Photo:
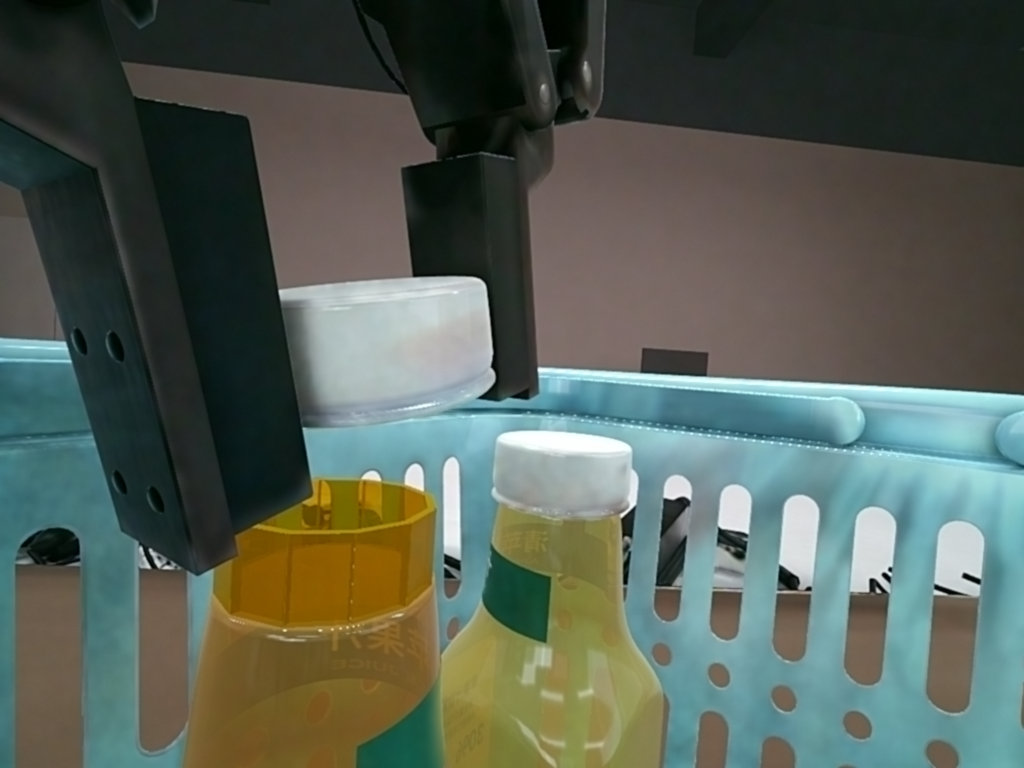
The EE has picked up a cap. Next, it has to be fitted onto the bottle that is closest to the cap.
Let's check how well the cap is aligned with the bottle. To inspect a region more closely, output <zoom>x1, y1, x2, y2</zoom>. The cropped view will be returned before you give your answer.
<zoom>160, 160, 690, 690</zoom>
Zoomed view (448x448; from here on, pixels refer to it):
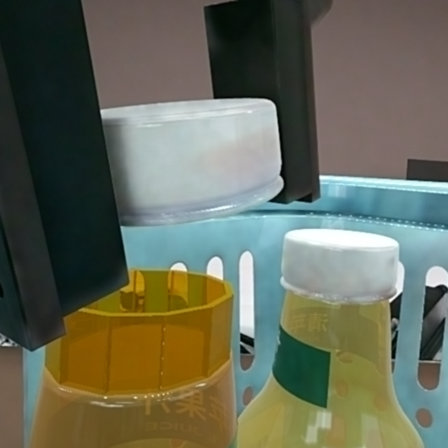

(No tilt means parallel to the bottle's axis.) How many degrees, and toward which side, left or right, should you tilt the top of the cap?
10.8 degrees, right

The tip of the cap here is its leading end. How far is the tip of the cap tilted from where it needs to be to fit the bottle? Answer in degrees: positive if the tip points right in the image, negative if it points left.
+10.8°

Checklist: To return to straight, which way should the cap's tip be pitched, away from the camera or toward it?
The tip should be pitched 10.9° toward the camera.
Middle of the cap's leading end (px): (185, 193)
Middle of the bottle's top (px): (147, 288)
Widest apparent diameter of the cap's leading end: 207 px
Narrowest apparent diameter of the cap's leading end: 51 px
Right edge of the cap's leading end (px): (281, 181)
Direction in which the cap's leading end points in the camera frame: [0.06, 0.96, 0.26]
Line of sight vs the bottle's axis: 74.9 degrees
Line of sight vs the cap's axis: 75.7 degrees
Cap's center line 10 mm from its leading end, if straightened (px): (188, 143)
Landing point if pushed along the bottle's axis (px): (180, 285)
